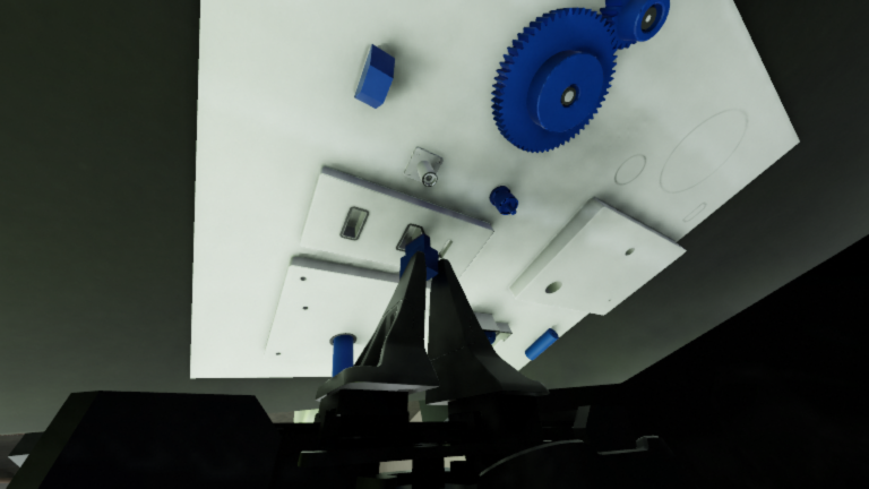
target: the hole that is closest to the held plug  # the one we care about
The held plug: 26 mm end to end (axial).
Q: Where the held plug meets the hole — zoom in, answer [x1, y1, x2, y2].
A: [330, 180, 450, 300]
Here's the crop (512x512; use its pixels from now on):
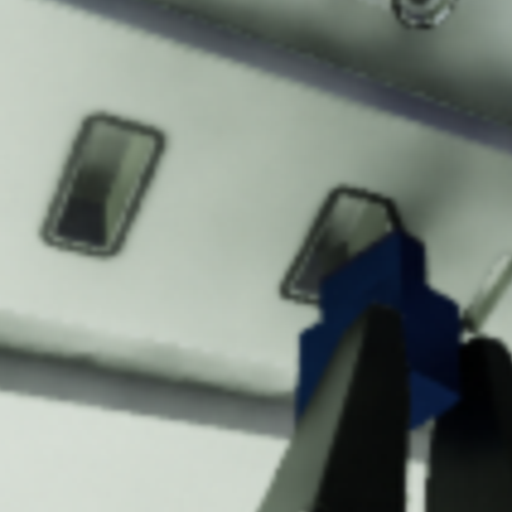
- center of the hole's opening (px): (345, 251)
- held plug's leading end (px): (377, 264)
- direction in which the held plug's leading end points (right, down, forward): [-0.05, -0.78, 0.62]
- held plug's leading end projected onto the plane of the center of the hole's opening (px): (371, 246)

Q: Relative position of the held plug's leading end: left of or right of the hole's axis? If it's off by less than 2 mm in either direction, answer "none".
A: right

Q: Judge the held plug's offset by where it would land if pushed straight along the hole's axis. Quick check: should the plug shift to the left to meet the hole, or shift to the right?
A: It should shift to the left.

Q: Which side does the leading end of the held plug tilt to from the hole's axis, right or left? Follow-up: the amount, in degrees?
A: 12° right

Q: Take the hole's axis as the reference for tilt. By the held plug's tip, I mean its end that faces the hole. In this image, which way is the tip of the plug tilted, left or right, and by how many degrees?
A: Right, 12 degrees

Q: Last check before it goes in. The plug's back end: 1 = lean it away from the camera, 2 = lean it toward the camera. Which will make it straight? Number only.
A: 2

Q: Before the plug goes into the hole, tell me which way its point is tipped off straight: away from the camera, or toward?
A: Toward
